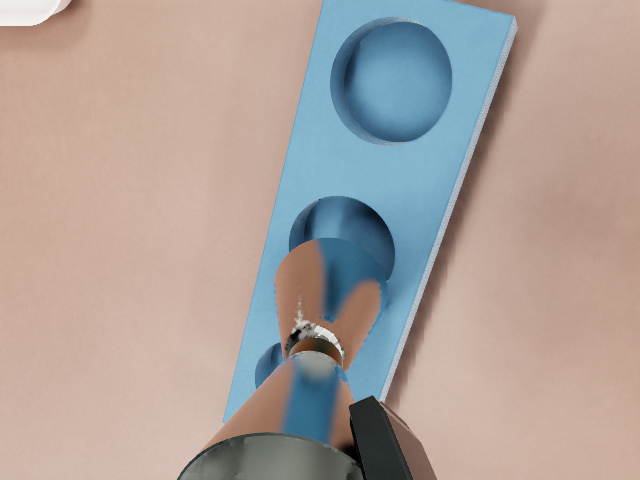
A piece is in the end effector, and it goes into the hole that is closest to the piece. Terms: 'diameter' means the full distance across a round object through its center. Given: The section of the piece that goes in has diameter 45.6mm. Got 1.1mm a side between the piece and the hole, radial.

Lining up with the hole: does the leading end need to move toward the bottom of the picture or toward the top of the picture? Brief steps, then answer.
Leading end at (330, 291), hole at (340, 251)
Gap along the axis ≈ 18.9 mm
Pushed straight in, it lands at (344, 276)
Its miss has a component of 25.3 px toward the bottom of the picture
Scale that way ≈ 2.23 px/mm
Offset = 25.3 / 2.23 = 11.3 mm
Answer: up
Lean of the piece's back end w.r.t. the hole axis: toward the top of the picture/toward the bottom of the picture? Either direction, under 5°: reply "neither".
neither
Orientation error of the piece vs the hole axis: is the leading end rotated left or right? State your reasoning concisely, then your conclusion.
Leading end at (330, 291)
50 mm back along its center line: (316, 356)
If it were straight, that would be at (277, 342)
The difference has a component of 37.0 px right
At about 2.95 px/mm, that's 37.0 / 2.95 = 12.5 mm
Its back end leans asin(12.5 / 50) = 14° that way, so its leading end points left
Answer: left
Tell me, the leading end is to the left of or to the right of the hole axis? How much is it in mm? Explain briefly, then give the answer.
Leading end at (330, 291), hole at (340, 251)
Gap along the axis ≈ 18.9 mm
Pushed straight in, it lands at (344, 276)
Its miss has a component of 5.0 px right
Scale that way ≈ 2.23 px/mm
Offset = 5.0 / 2.23 = 2.2 mm
Answer: right, 2.2 mm
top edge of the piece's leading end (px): (330, 237)
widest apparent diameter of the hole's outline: 112 px
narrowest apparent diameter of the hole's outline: 102 px
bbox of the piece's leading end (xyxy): [274, 237, 387, 341]
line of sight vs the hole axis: 24°
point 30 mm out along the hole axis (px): (314, 271)
